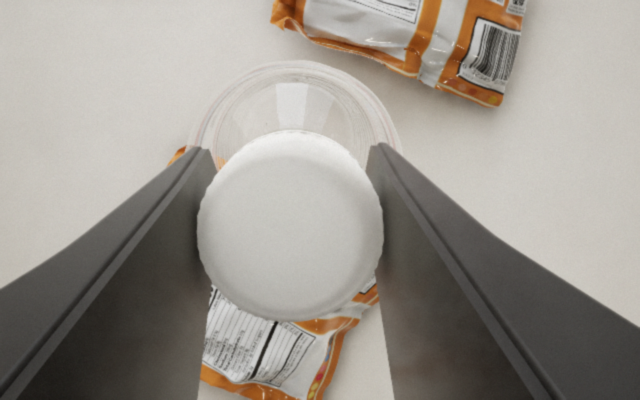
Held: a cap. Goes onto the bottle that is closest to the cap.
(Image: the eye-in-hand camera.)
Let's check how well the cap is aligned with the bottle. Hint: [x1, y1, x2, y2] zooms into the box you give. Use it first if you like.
[160, 10, 480, 330]
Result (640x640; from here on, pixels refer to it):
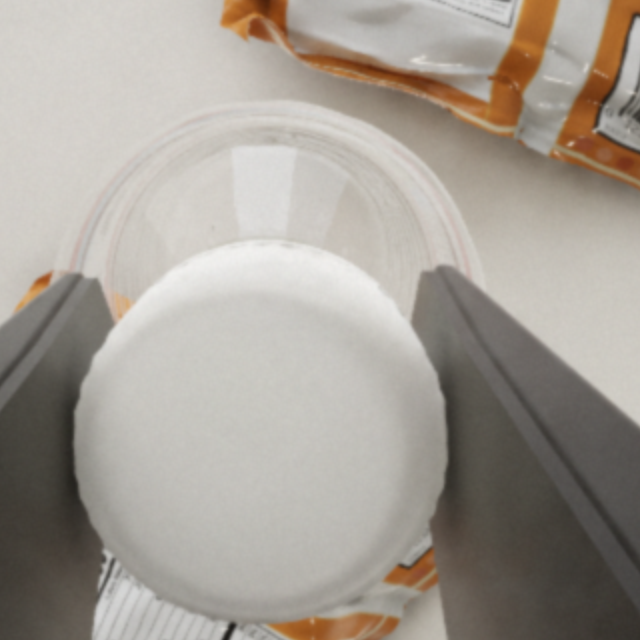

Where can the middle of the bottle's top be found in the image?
(266, 365)

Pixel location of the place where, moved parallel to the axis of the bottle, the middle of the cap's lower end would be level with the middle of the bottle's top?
(268, 351)

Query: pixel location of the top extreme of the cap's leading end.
(264, 239)

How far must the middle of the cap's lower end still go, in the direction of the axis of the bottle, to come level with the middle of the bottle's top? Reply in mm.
Hard to tell from nearly end-on: roughly 24 to 36 mm. A look from the side would help.

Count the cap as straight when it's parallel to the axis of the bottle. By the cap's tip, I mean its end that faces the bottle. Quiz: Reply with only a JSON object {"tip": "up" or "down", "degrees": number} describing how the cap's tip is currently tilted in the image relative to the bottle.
{"tip": "up", "degrees": 2}

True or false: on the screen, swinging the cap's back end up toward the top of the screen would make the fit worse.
False

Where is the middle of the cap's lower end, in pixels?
(266, 404)

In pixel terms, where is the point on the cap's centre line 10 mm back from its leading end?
(263, 437)

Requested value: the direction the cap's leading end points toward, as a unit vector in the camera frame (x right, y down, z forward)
[-0.04, -0.23, 0.97]

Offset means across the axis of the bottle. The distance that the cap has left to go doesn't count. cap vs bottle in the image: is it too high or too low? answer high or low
high

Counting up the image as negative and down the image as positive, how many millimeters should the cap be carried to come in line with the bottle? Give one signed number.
+1.6 mm
